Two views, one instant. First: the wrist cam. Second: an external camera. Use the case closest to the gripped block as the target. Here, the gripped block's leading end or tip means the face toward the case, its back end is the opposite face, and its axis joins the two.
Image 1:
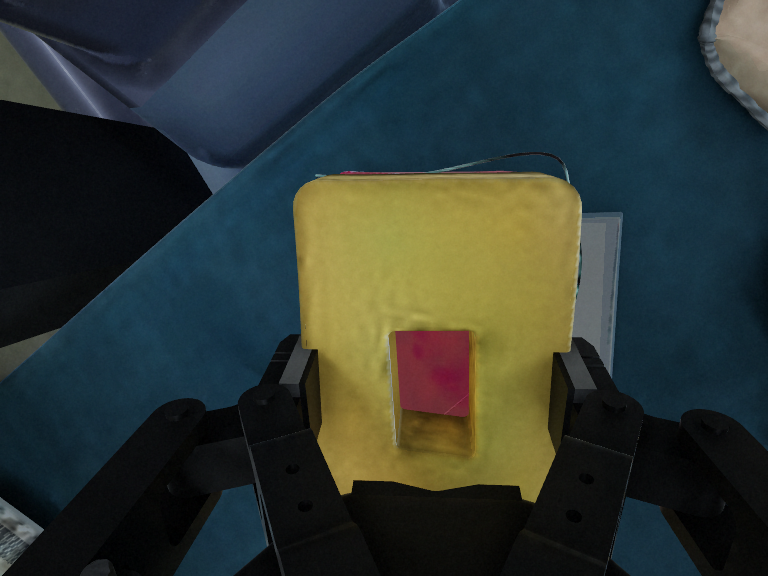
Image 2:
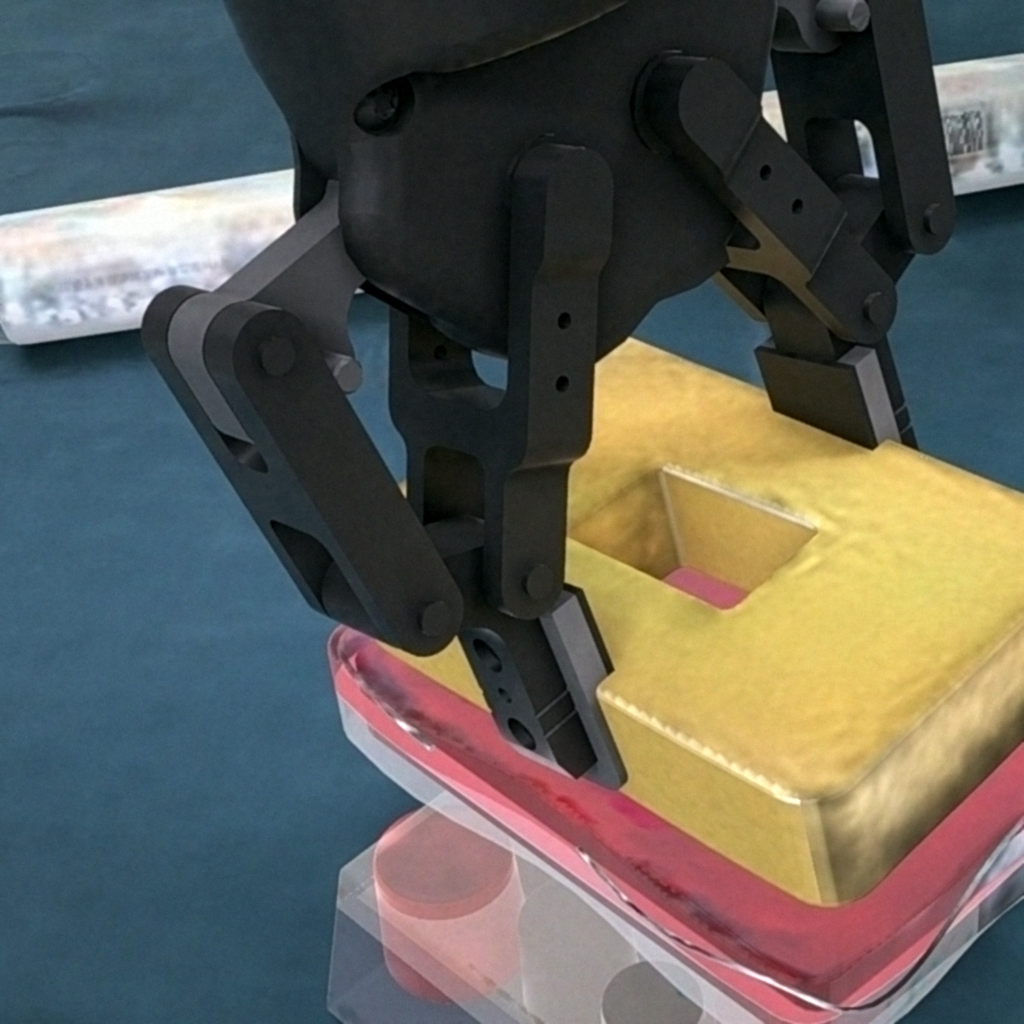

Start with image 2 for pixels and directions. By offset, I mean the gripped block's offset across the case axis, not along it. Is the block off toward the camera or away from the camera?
toward the camera

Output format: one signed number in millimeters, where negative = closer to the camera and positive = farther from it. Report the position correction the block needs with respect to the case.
4

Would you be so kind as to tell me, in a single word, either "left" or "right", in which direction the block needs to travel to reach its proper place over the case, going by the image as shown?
left

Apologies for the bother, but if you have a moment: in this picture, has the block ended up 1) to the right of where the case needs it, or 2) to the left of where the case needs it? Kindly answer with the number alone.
1

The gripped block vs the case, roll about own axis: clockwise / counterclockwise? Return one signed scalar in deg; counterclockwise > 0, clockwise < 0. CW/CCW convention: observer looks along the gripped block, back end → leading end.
-0.3

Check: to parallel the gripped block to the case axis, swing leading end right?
No
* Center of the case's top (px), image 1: [435, 361]
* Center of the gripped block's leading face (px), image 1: [432, 356]
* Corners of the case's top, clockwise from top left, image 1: [310, 172], [575, 167], [555, 542], [323, 518]
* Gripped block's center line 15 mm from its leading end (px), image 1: [432, 376]
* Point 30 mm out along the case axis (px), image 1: [427, 395]
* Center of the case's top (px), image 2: [698, 672]
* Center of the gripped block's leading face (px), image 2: [719, 640]
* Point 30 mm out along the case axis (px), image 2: [690, 541]
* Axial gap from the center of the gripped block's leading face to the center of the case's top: 11 mm
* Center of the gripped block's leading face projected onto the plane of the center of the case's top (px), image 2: [722, 685]
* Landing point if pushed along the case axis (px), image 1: [435, 346]

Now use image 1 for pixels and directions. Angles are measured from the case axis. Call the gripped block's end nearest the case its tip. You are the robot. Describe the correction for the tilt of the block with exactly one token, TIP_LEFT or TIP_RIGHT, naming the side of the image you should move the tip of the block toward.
TIP_RIGHT

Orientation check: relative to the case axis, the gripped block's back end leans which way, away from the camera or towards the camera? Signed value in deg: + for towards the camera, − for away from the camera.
-3.6

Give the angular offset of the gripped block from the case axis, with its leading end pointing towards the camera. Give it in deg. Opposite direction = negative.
+3.6
